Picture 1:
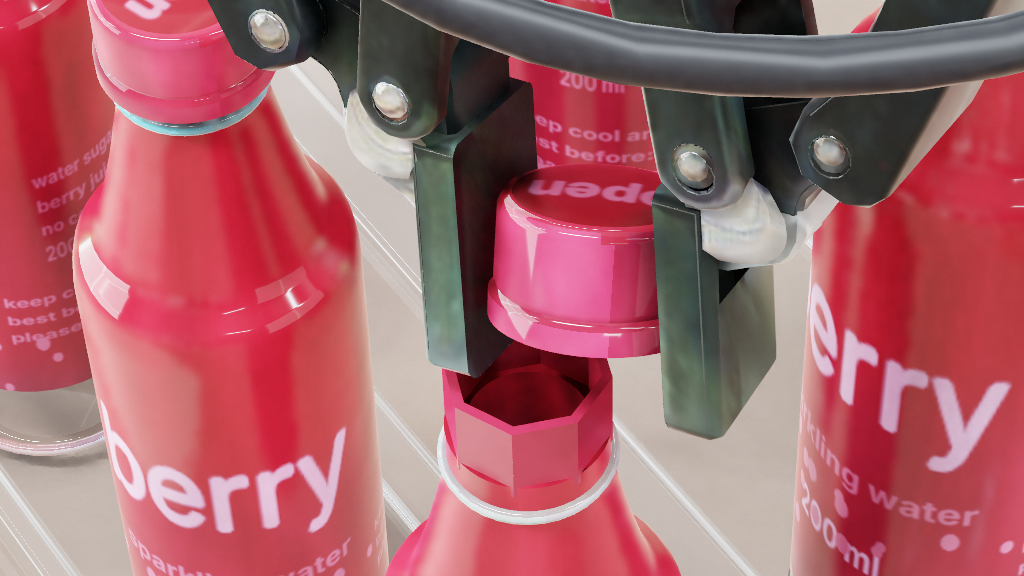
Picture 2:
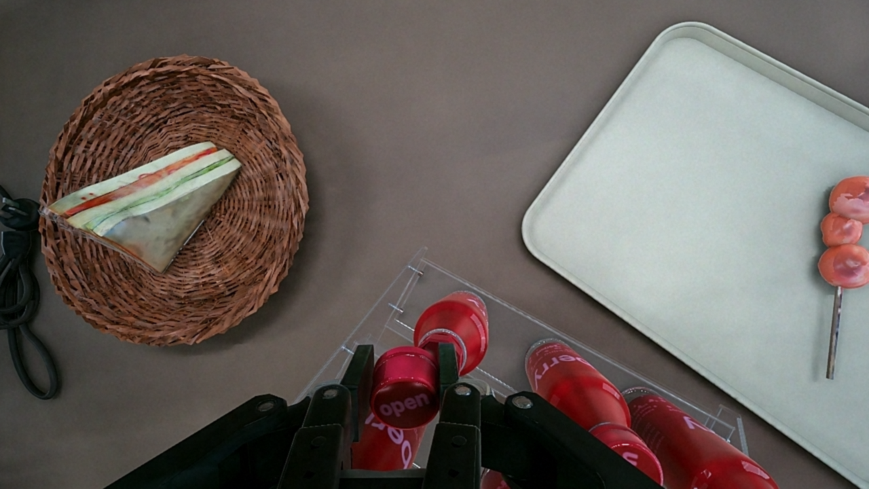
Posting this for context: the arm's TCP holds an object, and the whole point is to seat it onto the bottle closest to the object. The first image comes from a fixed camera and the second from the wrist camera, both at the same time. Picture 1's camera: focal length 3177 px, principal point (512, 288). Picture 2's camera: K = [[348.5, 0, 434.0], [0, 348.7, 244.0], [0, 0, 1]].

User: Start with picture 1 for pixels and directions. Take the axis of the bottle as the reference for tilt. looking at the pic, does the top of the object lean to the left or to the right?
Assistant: right

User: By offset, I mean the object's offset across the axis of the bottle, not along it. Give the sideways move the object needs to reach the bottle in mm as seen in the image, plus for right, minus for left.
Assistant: -9.6 mm

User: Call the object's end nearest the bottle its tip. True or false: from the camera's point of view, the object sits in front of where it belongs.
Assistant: True

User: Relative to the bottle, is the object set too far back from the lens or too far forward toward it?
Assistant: Too far forward toward the lens, 4.0 mm.

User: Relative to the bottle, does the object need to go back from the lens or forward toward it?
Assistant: Back from the lens, 4.0 mm.

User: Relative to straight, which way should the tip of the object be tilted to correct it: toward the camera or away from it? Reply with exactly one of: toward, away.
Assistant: away

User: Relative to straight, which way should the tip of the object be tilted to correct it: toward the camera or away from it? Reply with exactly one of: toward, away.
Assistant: away

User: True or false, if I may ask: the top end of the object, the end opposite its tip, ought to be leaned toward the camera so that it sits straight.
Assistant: True
